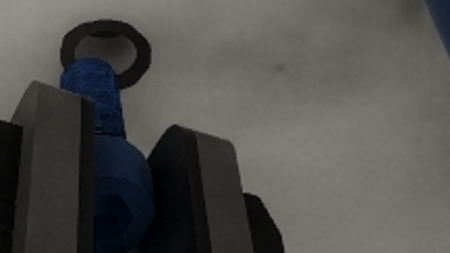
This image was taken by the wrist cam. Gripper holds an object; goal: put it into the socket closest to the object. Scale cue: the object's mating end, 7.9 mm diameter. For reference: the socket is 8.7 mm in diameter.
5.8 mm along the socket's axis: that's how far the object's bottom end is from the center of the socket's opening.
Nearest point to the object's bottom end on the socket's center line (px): (106, 82)
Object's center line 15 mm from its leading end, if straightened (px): (88, 159)
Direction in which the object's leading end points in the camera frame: [-0.08, -0.54, 0.84]
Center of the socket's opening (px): (105, 56)

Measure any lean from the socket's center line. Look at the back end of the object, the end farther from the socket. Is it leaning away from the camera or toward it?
Toward it

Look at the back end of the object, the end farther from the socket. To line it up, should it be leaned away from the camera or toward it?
Away

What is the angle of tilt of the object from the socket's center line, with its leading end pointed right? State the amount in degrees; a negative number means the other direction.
-3

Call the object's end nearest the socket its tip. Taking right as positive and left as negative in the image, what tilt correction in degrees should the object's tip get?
3°
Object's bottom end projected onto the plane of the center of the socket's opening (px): (88, 56)
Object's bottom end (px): (88, 82)

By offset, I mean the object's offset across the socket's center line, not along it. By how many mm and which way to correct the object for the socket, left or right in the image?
2.4 mm right

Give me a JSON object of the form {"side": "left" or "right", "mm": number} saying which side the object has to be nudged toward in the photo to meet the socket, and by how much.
{"side": "right", "mm": 2.4}
